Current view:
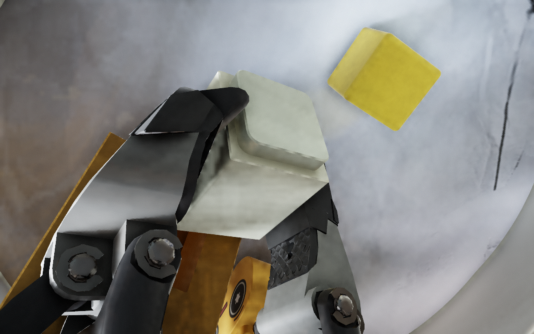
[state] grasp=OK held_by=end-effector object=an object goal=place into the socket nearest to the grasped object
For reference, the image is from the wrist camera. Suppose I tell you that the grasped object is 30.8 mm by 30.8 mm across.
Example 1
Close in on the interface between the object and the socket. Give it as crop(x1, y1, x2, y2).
crop(0, 54, 280, 334)
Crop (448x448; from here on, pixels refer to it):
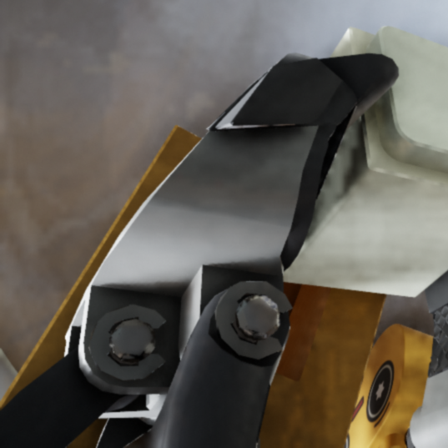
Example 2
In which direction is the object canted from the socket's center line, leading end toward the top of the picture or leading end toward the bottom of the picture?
Down
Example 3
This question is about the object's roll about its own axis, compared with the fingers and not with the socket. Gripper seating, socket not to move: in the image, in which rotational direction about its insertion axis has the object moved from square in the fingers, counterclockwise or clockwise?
Counterclockwise
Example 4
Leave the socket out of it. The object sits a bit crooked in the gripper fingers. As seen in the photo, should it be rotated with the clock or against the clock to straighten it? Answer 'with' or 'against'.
with
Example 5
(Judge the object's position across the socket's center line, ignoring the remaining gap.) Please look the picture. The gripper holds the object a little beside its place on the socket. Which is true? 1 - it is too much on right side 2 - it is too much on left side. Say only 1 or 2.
1
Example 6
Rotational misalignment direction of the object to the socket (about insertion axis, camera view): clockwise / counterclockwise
counterclockwise
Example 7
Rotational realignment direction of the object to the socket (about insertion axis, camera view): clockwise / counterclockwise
clockwise
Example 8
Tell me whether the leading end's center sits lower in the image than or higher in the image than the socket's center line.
Higher
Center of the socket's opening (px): (256, 278)
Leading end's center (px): (342, 222)
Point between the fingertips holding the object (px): (390, 131)
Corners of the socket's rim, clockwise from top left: (216, 181), (344, 249), (299, 382), (144, 315)
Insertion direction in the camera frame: [-0.55, 0.44, 0.71]
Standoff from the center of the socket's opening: 19 mm
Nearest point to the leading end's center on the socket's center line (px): (290, 247)
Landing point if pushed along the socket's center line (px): (305, 254)
